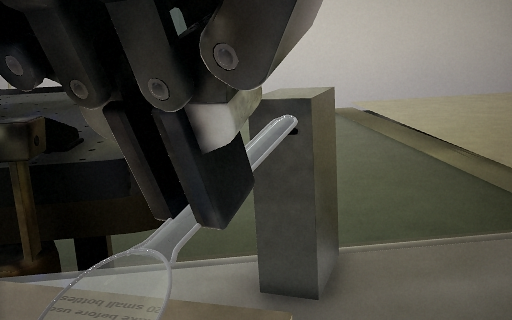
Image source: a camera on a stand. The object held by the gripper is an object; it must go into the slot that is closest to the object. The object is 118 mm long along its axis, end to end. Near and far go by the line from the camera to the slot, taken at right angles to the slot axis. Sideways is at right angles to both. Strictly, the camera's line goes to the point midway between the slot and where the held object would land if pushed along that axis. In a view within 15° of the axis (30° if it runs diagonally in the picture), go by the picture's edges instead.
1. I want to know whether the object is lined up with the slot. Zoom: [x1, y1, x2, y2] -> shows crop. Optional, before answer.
[240, 80, 350, 190]
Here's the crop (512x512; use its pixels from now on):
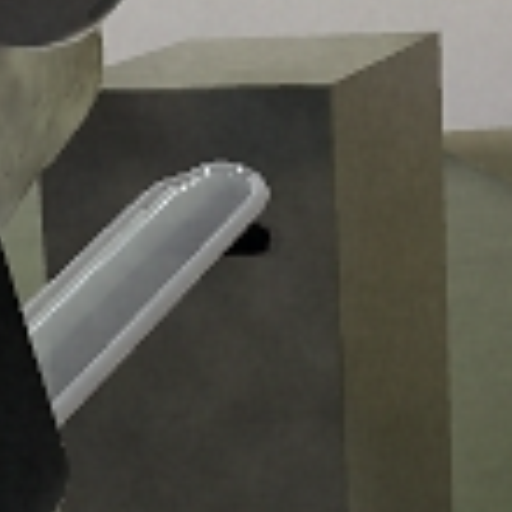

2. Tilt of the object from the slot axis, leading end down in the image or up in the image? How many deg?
up, 10 degrees

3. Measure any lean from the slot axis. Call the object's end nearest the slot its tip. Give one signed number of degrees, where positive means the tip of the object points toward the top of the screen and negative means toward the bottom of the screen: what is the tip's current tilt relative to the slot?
10

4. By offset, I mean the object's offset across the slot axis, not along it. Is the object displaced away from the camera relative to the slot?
No

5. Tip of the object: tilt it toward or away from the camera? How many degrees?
Away, 17°

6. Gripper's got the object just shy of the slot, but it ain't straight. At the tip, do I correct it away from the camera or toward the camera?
Away

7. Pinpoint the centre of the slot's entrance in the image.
(202, 236)

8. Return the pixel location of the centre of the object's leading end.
(227, 170)

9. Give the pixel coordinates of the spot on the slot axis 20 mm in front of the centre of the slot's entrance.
(122, 285)

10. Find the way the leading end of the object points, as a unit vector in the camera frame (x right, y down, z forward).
[0.47, -0.49, 0.73]

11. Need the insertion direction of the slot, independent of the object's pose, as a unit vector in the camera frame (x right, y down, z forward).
[0.34, -0.23, 0.91]

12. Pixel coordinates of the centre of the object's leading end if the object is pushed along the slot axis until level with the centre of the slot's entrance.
(232, 168)

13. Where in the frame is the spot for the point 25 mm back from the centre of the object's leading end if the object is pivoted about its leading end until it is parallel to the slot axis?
(126, 225)
